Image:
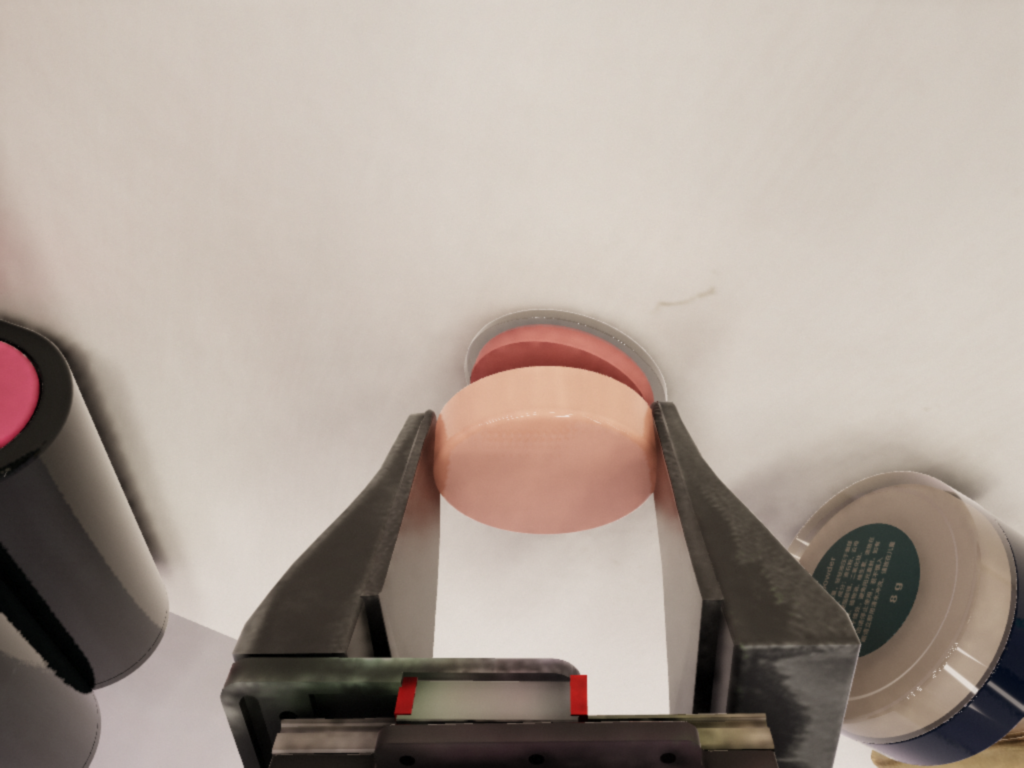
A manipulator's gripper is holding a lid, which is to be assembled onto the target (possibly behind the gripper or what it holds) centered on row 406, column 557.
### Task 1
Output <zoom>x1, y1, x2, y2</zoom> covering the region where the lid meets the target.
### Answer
<zoom>380, 230, 740, 590</zoom>
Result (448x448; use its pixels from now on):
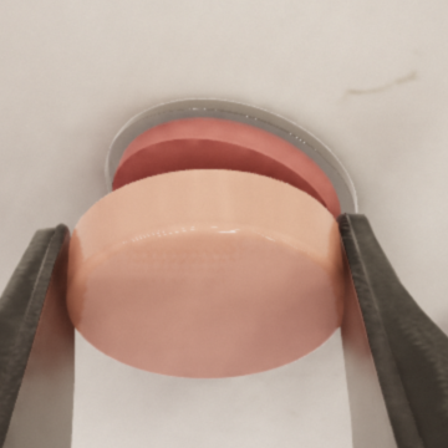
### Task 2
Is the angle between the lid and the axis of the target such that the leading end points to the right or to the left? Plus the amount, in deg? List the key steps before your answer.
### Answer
Leading end at [206, 256]
10 mm back along its center line: [206, 297]
If it were straight, that would be at [193, 295]
The difference has a component of 13.3 px to the right
At about 5.06 px/mm, that's 13.3 / 5.06 = 2.6 mm
Its rear end leans asin(2.6 / 10) = 15° that way, so its leading end points to the left
=> Left, 15°
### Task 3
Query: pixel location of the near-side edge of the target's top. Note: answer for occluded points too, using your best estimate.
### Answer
[244, 146]
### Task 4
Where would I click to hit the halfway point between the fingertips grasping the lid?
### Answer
[207, 276]
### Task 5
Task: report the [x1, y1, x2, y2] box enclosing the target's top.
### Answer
[110, 139, 336, 289]
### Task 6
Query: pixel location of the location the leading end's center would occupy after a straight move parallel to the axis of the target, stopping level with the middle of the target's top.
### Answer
[217, 220]
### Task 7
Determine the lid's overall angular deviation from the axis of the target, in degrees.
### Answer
15°
